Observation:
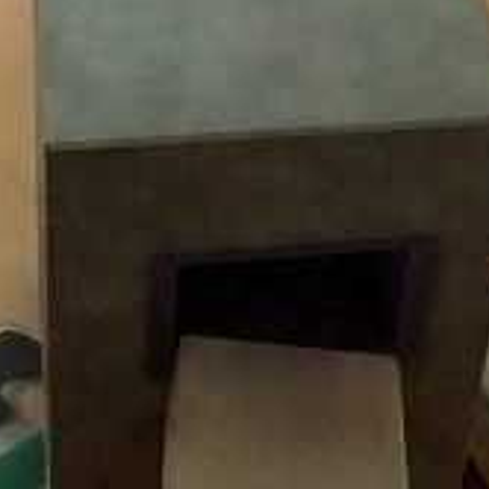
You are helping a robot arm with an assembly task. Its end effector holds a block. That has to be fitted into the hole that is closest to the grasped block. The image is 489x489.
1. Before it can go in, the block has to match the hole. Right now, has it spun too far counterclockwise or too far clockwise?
clockwise

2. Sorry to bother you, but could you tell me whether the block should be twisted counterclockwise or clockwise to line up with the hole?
Counterclockwise

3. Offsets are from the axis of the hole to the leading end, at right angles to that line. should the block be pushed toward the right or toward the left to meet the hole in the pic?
toward the right

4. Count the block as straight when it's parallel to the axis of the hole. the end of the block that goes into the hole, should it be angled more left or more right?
left

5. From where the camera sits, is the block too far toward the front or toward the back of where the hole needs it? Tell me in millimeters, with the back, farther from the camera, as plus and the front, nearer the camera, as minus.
+8.2 mm

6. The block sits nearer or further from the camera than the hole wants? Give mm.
Further, 8.2 mm.
